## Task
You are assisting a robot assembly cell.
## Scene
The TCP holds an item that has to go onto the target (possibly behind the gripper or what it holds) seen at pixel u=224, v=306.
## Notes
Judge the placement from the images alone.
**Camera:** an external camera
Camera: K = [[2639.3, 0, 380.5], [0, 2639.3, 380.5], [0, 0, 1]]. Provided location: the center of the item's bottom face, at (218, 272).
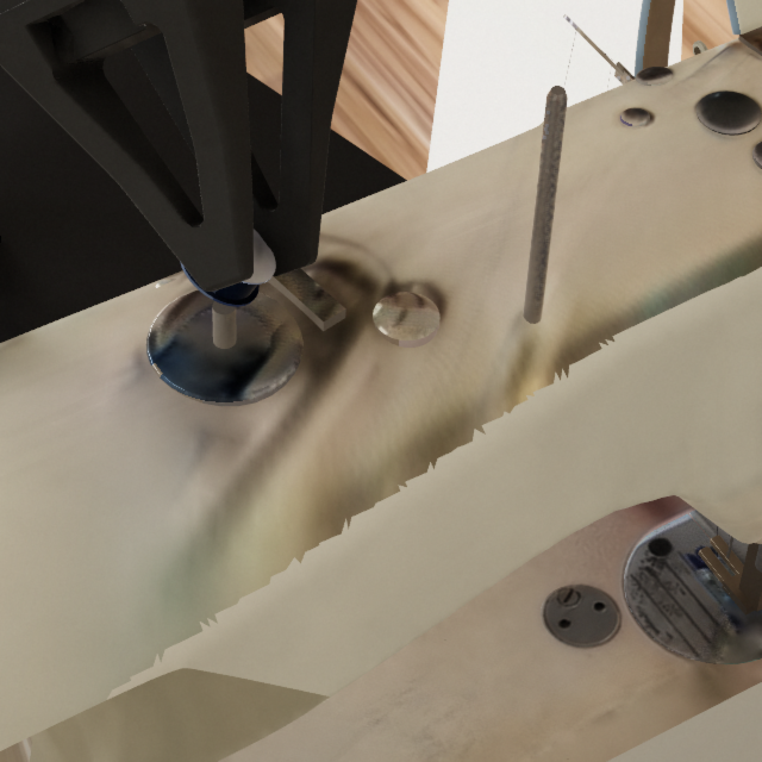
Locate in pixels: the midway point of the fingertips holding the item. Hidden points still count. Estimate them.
(261, 277)

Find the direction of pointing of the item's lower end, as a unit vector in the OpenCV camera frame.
[-0.53, 0.62, 0.59]

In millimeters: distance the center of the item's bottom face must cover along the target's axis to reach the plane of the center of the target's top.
9.3 mm

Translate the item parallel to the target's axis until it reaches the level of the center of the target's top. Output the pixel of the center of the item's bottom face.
(219, 299)

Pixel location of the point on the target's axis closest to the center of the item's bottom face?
(223, 278)

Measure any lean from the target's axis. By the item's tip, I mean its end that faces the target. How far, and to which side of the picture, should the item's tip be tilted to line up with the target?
30° to the right

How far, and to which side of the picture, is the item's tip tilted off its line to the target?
30° to the left

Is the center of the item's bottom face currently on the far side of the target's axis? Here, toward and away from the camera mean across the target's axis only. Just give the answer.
yes

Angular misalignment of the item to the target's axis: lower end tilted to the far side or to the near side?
near side

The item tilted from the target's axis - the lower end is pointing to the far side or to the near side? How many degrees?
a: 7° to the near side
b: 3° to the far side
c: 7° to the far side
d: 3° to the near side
d

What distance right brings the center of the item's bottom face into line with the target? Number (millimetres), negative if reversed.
+1.1

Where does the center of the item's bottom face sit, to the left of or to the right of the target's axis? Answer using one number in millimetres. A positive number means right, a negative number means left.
-1.1
